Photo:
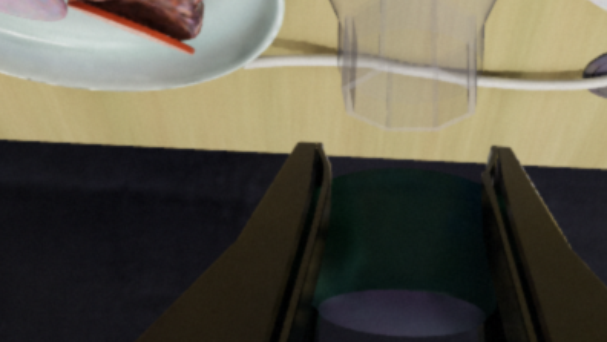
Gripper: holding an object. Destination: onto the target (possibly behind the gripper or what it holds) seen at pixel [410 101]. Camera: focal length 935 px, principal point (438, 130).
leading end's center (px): (407, 207)
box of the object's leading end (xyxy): [314, 168, 501, 239]
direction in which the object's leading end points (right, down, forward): [0.04, -0.89, 0.45]
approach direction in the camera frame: [0.00, -0.89, 0.45]
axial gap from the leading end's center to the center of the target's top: 18.8 mm
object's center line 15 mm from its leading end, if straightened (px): (406, 293)
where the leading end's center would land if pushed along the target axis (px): (409, 109)
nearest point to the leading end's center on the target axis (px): (408, 200)

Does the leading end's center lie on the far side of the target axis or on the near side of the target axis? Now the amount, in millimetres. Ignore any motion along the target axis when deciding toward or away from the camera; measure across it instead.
far side, 3.0 mm

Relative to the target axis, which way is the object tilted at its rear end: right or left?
left

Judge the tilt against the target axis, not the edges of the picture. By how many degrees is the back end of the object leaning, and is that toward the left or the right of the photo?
2°, toward the left.
